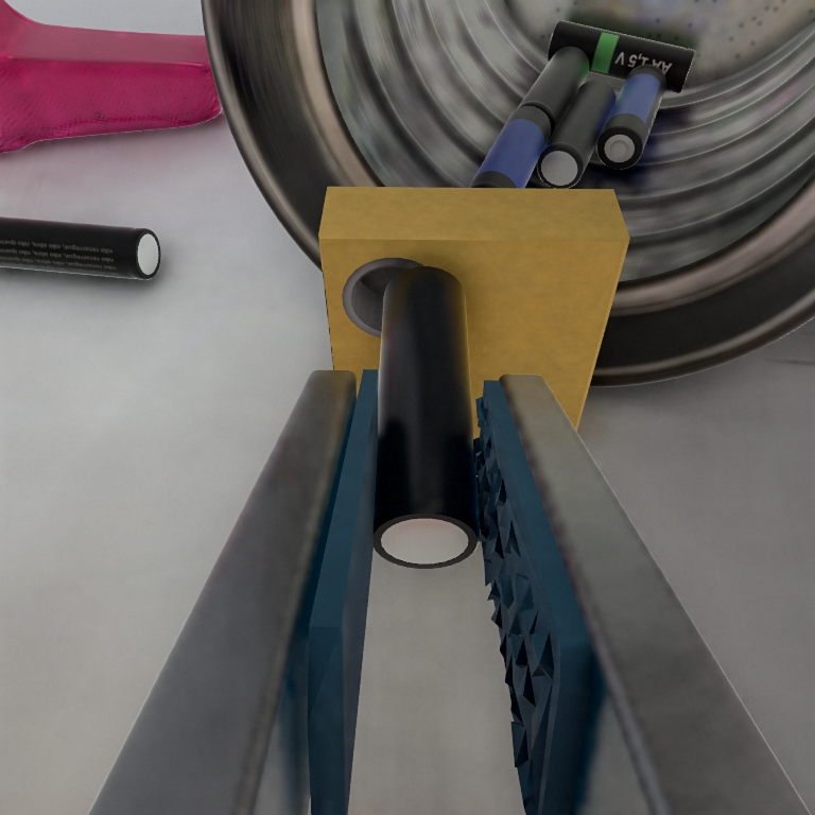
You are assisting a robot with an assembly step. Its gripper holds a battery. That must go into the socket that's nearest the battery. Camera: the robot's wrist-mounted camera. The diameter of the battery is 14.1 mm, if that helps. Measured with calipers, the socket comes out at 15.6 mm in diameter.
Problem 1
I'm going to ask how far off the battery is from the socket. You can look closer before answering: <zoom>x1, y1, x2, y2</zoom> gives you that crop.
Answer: <zoom>200, 150, 650, 600</zoom>
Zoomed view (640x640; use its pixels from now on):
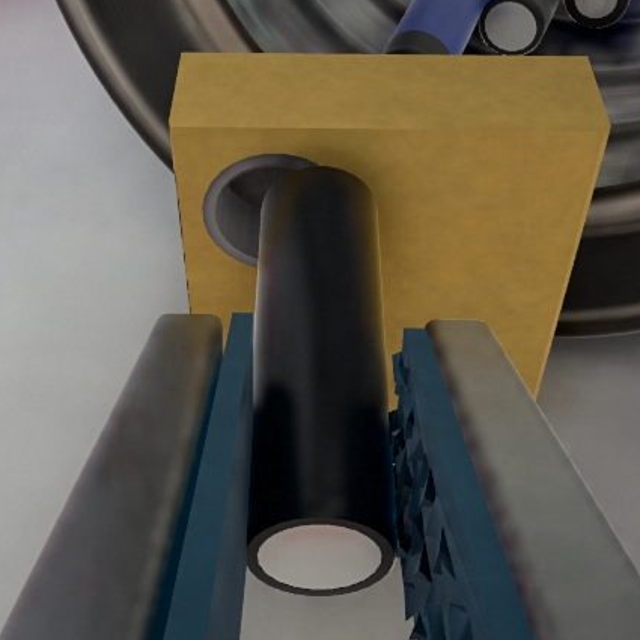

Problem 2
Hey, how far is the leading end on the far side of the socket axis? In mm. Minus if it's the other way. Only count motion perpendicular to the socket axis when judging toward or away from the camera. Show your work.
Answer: Leading end at x=319, y=203, socket at x=276, y=215
Gap along the axis ≈ 1.0 mm
Pushed straight in, it lands at x=319, y=198
Its miss has a component of 18.1 px towards the camera
Scale that way ≈ 6.32 px/mm
Offset = 18.1 / 6.32 = 2.9 mm
Answer: -2.9

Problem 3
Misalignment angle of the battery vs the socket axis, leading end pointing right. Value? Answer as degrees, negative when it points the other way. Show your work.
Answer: Leading end at x=319, y=203
50 mm back along its center line: x=319, y=555
If it were straight, that would be at x=317, y=554
The difference has a component of 2.1 px right
At about 11.11 px/mm, that's 2.1 / 11.11 = 0.2 mm
Its tail end leans asin(0.2 / 50) = 0° that way
Answer: 0
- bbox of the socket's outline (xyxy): [214, 164, 338, 261]
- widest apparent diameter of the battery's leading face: 109 px
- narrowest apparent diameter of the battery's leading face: 86 px
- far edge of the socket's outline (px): x=276, y=261
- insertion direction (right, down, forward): [0.02, -0.74, 0.67]
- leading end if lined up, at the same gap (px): x=276, y=220
